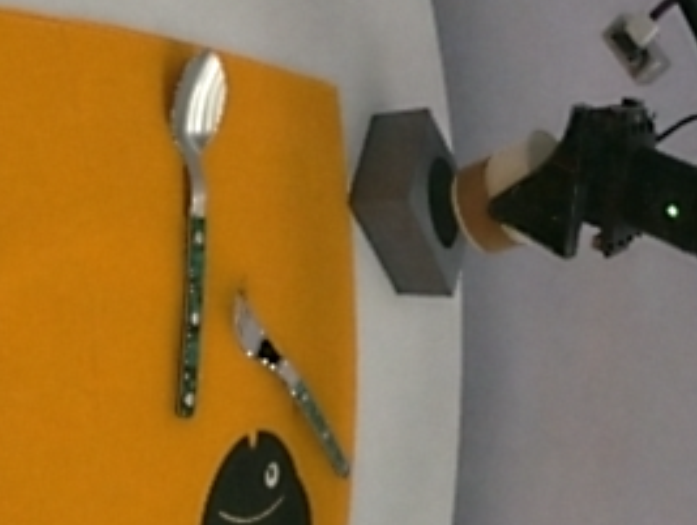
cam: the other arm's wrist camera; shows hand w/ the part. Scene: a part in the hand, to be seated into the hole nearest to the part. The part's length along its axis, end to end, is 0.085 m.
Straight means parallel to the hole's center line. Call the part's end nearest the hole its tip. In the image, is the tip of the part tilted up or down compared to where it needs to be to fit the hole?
down

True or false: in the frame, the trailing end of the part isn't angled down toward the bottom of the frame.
True

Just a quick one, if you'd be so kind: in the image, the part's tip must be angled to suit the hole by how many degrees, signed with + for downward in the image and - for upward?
-13.8°

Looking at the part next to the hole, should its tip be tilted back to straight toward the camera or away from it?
Its tip should be tilted back toward the camera.

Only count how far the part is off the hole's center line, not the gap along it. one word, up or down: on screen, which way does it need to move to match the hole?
up

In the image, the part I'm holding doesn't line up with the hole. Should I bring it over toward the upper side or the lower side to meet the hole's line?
upper

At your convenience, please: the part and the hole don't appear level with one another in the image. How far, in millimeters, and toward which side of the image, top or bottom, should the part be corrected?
Toward the top, 7.6 mm
